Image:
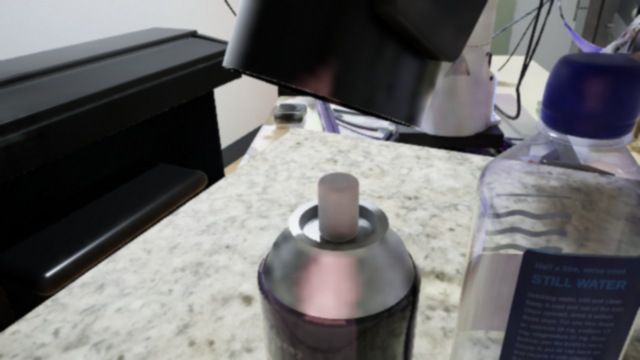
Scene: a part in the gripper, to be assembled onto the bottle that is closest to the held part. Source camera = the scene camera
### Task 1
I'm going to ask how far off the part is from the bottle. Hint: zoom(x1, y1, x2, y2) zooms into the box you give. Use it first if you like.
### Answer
zoom(140, 0, 460, 320)
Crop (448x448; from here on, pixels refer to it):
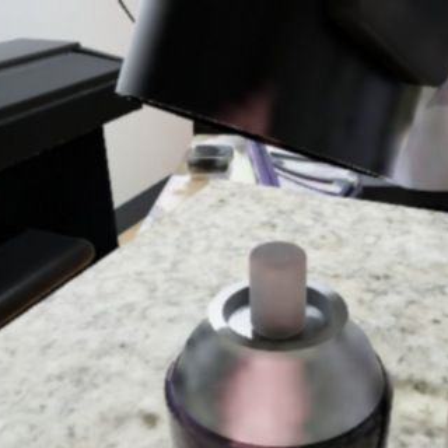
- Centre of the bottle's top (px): (277, 251)
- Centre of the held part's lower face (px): (254, 138)
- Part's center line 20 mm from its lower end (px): (289, 29)
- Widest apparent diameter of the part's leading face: 290 px
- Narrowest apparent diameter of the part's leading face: 8 px
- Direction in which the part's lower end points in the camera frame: [-0.31, 0.94, 0.15]
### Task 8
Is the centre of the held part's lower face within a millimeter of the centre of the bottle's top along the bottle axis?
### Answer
No
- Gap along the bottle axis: 24.9 mm
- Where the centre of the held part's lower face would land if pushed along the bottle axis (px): (257, 259)
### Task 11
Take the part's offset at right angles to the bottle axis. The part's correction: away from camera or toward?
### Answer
Away from the camera.
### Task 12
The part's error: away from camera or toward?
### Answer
Toward the camera.
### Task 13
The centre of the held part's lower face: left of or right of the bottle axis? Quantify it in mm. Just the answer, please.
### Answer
Left, 4.2 mm
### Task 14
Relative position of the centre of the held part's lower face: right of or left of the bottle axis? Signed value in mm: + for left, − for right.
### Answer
4.2
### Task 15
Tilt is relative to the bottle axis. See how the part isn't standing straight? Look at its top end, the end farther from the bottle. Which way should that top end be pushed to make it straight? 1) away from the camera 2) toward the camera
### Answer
2
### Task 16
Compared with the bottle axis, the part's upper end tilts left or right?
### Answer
Right
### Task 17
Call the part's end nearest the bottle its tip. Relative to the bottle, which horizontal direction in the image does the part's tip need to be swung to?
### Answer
Right
